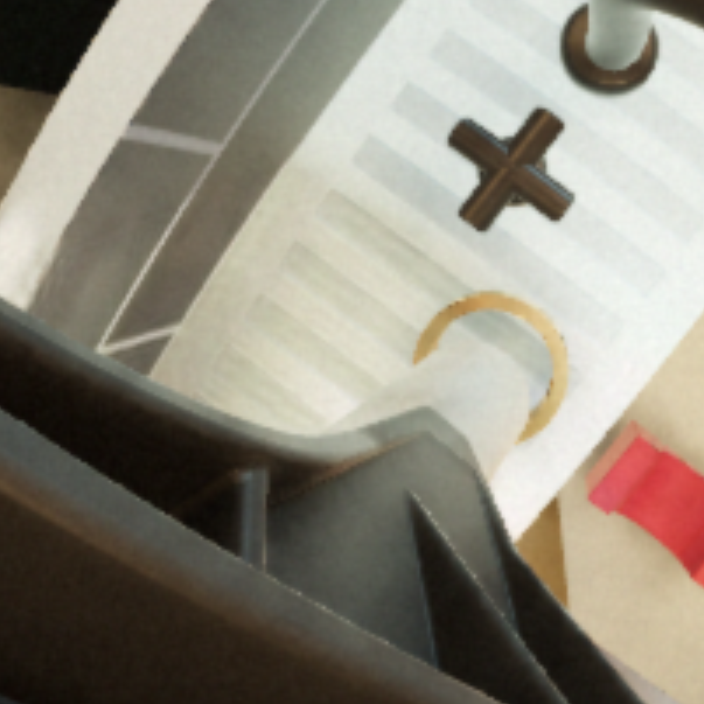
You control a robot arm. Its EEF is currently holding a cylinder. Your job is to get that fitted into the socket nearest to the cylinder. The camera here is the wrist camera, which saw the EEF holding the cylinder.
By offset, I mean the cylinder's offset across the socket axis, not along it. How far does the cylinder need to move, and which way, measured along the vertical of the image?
4.4 mm toward the top
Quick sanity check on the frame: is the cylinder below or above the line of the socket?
Below
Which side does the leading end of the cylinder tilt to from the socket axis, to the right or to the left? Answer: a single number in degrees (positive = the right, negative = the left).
8
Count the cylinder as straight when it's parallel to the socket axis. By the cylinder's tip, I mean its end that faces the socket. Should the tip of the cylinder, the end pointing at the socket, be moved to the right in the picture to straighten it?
No
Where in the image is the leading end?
(470,399)
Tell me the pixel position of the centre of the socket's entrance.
(490,372)
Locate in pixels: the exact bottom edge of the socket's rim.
(489,434)
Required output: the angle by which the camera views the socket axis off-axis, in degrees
10 deg
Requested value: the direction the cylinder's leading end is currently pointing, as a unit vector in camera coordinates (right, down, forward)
[0.27, -0.26, 0.93]
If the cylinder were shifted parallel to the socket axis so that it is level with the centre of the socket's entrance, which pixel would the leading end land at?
(476,389)
